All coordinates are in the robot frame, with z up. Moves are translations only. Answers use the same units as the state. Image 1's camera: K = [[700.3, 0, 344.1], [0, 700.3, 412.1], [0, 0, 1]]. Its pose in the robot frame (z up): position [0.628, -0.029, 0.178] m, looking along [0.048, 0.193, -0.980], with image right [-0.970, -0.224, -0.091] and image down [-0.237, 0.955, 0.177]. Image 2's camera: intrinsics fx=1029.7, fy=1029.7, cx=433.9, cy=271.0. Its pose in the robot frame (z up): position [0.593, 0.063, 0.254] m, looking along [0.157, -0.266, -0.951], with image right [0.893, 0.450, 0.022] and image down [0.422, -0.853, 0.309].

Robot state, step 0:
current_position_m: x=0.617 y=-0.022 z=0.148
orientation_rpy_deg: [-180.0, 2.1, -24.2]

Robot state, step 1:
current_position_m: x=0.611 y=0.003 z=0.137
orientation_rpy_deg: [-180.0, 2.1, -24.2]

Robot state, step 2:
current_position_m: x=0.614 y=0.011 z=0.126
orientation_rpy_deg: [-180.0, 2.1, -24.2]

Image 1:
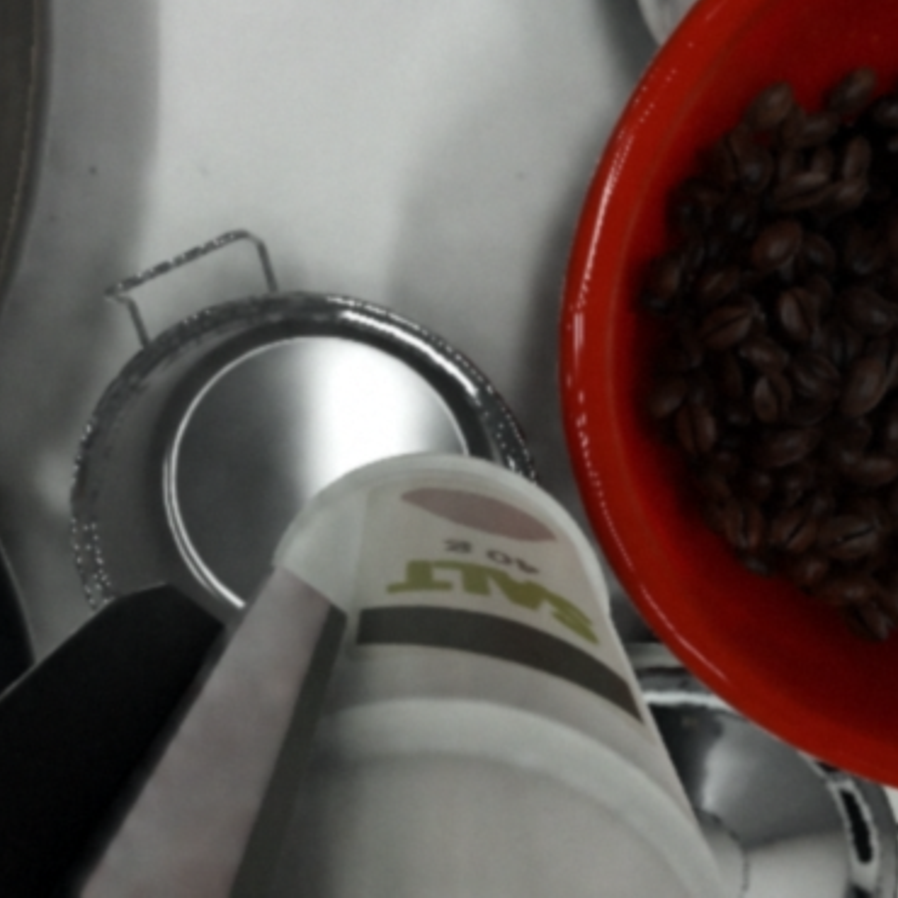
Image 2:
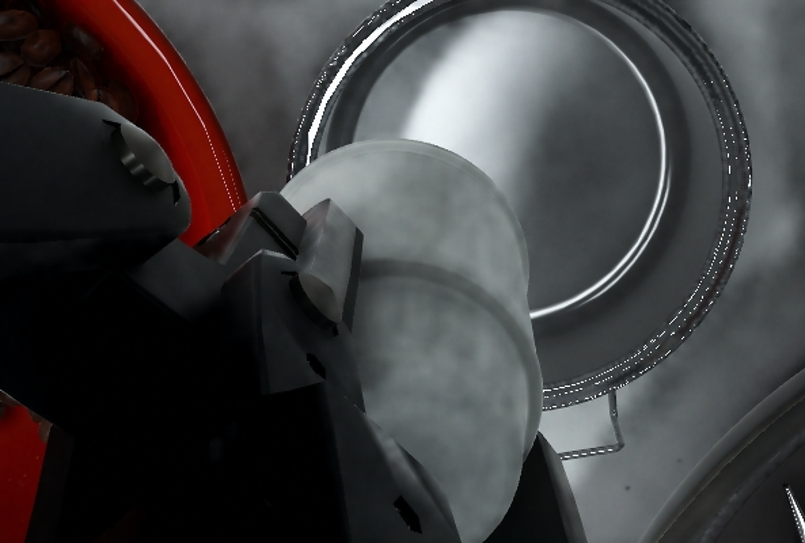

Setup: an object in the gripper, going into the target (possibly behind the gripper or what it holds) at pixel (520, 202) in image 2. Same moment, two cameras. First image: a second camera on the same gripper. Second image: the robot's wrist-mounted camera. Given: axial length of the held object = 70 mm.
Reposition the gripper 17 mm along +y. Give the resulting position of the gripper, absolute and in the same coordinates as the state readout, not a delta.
x=0.614 y=0.028 z=0.126
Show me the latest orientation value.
[-180.0, 2.1, -24.2]
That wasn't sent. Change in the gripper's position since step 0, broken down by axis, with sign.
x=-0.003 y=0.033 z=-0.022
